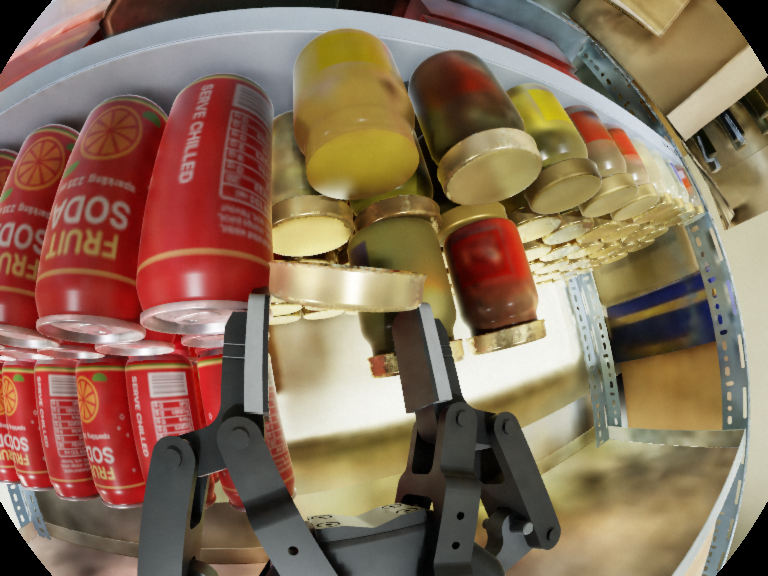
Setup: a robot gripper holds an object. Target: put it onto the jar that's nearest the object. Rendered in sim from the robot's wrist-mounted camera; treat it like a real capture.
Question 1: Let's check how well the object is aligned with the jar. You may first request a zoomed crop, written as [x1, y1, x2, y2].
[170, 10, 500, 340]
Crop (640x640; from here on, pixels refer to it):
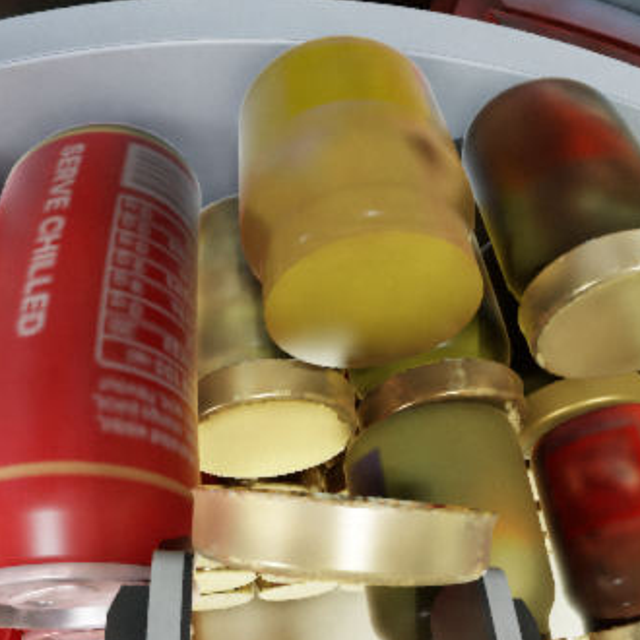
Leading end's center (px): (345, 497)
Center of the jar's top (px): (375, 309)
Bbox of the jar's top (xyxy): [264, 232, 483, 368]
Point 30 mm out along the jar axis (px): (402, 446)
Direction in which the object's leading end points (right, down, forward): [0.09, -0.99, -0.08]
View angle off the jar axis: 53°
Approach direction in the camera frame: [-0.19, -0.95, 0.24]
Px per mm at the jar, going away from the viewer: 3.0
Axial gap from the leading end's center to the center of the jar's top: 38 mm
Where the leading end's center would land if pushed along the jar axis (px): (318, 315)
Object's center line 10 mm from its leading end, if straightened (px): (354, 554)
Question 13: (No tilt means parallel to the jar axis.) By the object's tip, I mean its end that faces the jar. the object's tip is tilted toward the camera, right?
yes
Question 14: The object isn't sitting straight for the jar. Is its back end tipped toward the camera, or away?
Away
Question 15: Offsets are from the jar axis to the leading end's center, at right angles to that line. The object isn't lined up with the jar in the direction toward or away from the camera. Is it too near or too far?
Too near
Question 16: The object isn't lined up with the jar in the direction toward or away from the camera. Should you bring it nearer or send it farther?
Farther
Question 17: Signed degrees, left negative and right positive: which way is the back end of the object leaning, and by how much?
-15°
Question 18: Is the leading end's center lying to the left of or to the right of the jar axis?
Left
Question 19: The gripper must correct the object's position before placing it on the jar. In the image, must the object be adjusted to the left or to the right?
To the right
